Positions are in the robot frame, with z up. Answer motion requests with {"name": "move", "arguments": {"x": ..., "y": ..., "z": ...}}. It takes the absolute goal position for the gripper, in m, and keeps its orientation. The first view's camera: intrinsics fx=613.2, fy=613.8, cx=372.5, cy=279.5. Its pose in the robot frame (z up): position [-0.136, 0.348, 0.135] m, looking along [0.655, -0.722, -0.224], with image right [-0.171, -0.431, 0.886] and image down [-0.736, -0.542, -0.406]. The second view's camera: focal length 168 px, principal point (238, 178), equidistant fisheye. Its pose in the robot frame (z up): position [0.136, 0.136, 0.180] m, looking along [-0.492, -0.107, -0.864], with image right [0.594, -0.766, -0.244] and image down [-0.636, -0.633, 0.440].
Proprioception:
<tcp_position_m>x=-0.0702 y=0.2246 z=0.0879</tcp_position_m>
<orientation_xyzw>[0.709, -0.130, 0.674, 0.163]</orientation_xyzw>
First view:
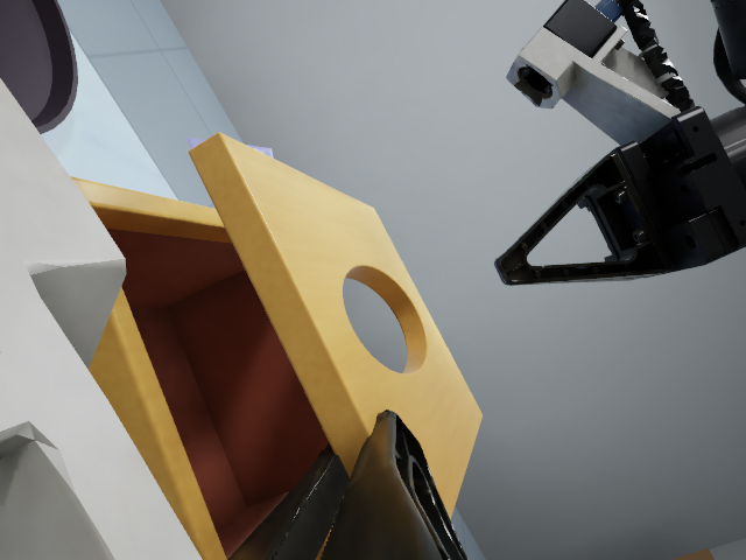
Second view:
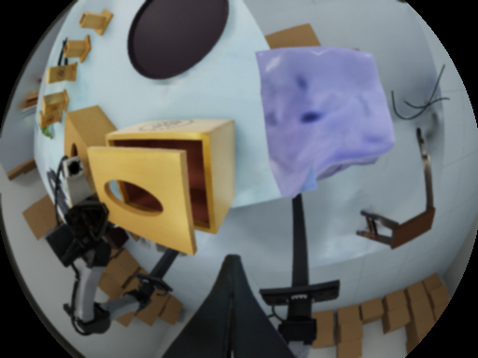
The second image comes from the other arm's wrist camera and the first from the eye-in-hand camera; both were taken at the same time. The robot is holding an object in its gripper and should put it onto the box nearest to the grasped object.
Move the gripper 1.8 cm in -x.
{"name": "move", "arguments": {"x": -0.0882, "y": 0.2246, "z": 0.0879}}
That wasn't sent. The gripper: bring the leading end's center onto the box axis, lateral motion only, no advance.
{"name": "move", "arguments": {"x": -0.0705, "y": 0.2245, "z": 0.0879}}
